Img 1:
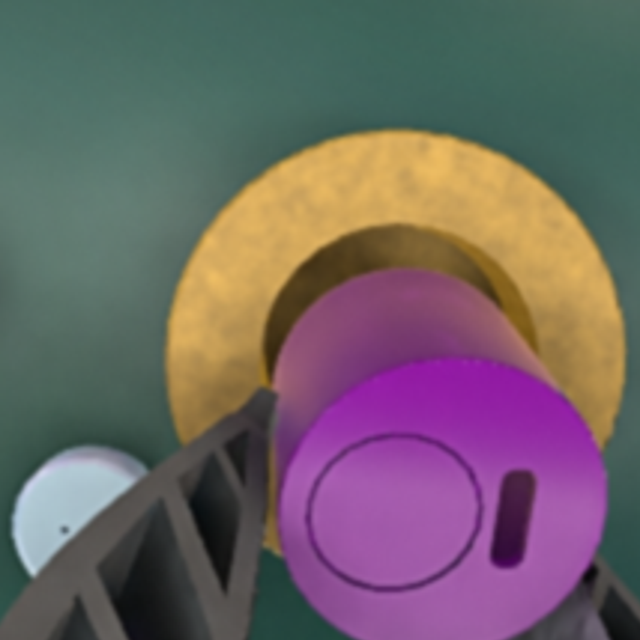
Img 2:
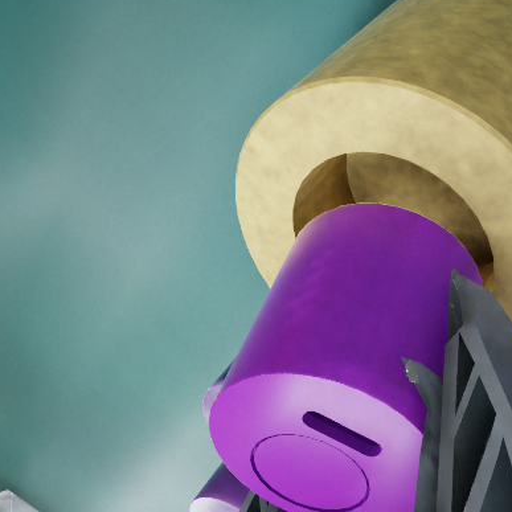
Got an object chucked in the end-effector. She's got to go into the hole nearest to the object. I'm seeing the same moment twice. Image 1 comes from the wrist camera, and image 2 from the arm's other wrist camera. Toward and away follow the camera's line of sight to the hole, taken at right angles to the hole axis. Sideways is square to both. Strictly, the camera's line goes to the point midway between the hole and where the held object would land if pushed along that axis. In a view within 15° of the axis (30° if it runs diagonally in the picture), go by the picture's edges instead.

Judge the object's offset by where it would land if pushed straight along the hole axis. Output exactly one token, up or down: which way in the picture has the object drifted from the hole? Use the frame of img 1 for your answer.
down
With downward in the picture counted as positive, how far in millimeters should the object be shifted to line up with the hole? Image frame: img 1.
-2.2 mm
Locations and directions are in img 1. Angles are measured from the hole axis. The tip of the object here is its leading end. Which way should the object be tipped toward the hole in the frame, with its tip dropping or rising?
dropping
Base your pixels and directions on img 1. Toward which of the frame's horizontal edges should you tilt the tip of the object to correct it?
Toward the bottom edge
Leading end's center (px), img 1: (401, 391)
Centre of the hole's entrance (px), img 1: (400, 364)
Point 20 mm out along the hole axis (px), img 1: (420, 391)
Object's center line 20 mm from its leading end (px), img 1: (428, 467)
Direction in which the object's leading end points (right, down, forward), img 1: [-0.13, -0.40, 0.91]
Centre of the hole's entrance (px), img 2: (388, 249)
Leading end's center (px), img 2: (384, 282)
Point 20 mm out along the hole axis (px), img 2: (322, 337)
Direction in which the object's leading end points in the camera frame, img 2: [0.27, -0.62, 0.73]
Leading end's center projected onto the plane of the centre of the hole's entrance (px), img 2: (400, 259)
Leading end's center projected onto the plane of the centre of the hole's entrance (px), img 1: (396, 384)
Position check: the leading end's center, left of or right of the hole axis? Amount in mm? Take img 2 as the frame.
2.3 mm right
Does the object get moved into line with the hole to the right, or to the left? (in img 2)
left
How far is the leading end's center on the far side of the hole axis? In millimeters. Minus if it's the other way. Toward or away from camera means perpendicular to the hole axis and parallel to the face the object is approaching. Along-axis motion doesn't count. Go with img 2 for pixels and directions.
0.2
